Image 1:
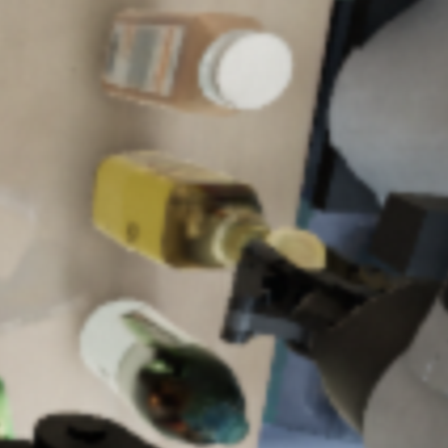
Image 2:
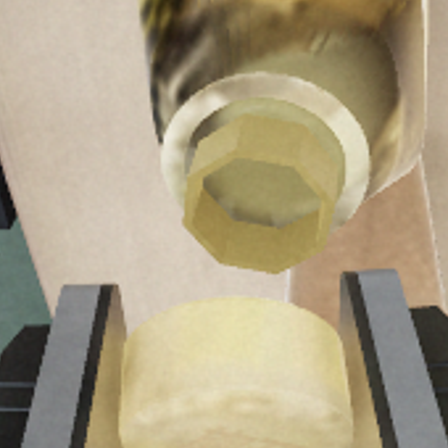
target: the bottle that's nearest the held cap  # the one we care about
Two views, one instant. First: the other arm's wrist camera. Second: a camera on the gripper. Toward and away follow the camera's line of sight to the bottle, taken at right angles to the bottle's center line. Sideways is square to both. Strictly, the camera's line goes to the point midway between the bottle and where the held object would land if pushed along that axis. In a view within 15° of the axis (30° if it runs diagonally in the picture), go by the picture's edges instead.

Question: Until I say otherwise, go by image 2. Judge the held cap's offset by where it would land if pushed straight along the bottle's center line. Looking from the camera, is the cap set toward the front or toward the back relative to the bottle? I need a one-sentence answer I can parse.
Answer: It is set toward the back.
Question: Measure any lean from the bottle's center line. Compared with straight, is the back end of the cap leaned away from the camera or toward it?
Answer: Away from the camera
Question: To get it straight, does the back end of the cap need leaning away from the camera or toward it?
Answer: Toward the camera
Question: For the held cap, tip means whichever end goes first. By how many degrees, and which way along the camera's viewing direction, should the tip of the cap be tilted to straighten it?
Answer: 10° away from the camera
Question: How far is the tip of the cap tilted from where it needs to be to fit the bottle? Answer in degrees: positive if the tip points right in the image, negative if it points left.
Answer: -10°
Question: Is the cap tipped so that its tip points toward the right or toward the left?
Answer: Its tip points toward the left.
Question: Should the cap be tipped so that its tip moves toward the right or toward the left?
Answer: Its tip should move toward the right.
